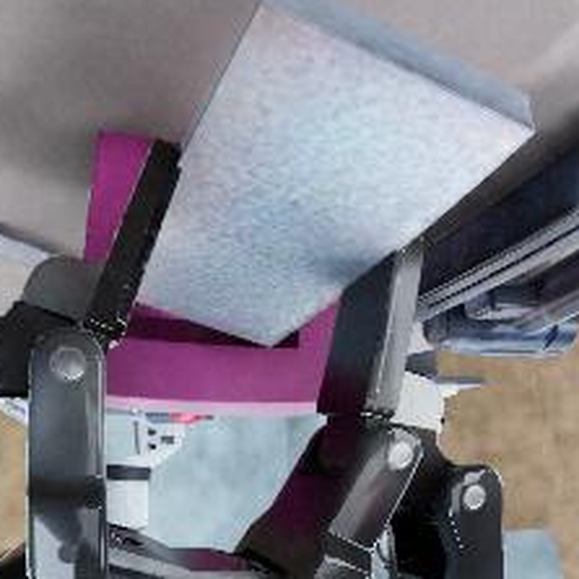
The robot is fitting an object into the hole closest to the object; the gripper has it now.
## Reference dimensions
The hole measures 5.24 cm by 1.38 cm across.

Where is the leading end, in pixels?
(196, 309)
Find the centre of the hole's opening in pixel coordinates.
(212, 322)
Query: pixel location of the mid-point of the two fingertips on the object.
(280, 197)
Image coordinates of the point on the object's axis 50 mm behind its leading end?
(265, 233)
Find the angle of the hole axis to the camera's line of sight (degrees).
18°
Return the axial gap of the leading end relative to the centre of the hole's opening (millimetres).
6.9 mm
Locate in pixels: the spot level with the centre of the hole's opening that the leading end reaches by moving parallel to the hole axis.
(191, 314)
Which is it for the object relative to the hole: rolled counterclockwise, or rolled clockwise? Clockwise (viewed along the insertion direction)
Clockwise
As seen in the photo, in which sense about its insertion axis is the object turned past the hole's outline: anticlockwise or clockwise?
clockwise
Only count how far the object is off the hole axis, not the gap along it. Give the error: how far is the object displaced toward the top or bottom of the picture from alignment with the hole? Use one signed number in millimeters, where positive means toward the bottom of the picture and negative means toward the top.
-1.6 mm
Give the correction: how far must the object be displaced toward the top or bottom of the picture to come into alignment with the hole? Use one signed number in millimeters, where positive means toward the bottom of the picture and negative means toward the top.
+1.6 mm
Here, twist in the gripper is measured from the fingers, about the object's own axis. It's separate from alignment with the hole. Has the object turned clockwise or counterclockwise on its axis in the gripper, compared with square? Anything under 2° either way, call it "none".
none
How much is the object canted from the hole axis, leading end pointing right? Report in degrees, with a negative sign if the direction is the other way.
-5
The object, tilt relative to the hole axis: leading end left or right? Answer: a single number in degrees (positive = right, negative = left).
-5
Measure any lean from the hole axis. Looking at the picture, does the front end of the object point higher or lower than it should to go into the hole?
lower
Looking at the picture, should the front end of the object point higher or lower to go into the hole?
higher
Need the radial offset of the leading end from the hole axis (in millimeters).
6.3 mm
